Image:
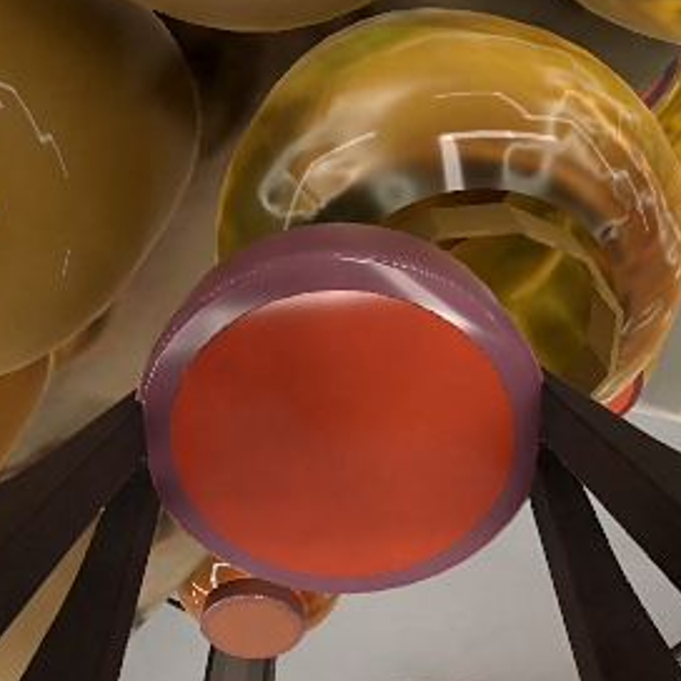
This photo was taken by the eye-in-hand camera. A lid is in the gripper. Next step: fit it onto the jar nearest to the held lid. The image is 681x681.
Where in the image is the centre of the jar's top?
(478,354)
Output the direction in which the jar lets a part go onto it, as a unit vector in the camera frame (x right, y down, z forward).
[0.01, -0.41, 0.91]
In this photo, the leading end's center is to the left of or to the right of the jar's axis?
Left
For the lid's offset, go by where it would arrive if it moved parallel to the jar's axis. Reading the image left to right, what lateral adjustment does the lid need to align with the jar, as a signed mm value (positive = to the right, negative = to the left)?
+29.5 mm
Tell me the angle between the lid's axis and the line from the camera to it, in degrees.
35.4°
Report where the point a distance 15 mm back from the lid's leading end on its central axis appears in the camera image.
(341,446)
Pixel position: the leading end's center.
(340,393)
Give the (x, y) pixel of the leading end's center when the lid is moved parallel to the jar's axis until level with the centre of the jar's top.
(340,355)
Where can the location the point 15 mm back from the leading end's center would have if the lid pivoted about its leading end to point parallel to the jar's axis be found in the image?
(341,454)
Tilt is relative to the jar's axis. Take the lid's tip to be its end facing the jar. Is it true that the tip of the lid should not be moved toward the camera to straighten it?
No
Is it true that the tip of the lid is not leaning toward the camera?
Yes
